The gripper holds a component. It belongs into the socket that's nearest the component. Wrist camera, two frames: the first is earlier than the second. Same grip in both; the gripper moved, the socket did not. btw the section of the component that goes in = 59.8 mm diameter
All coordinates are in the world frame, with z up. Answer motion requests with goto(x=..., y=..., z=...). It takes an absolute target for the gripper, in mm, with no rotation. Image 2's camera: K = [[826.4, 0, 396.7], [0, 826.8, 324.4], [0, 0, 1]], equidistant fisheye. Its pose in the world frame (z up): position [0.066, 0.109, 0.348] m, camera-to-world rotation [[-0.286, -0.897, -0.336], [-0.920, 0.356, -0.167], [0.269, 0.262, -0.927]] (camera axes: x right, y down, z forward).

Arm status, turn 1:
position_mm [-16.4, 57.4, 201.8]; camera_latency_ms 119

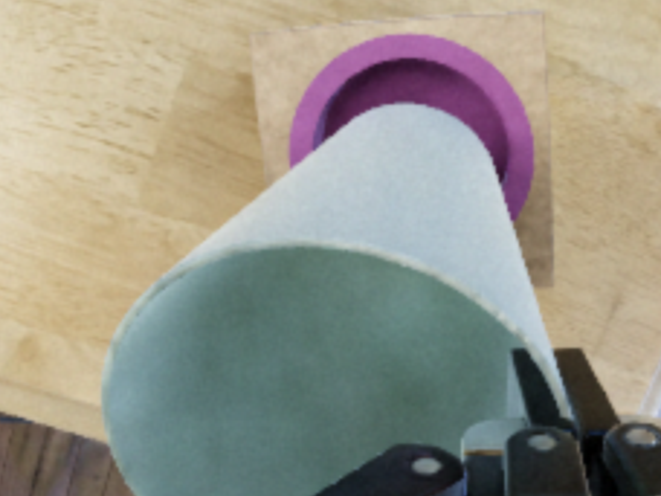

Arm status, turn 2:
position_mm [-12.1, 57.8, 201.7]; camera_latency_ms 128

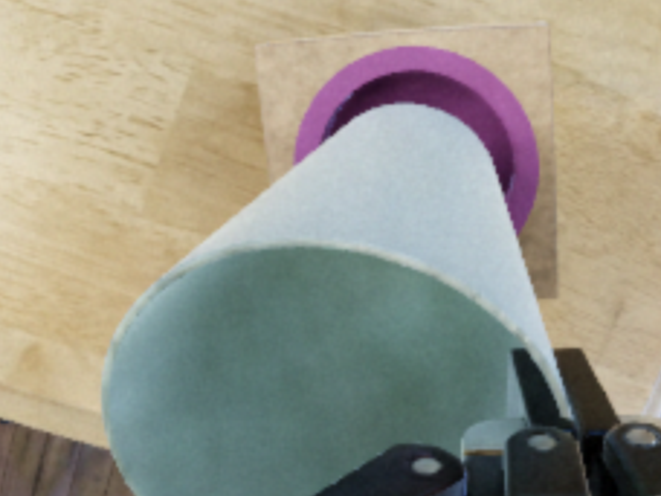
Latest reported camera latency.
128 ms

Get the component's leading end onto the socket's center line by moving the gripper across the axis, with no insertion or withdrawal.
goto(x=-8.9, y=55.9, z=202.5)

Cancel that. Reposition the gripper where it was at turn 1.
goto(x=-16.4, y=57.4, z=201.8)
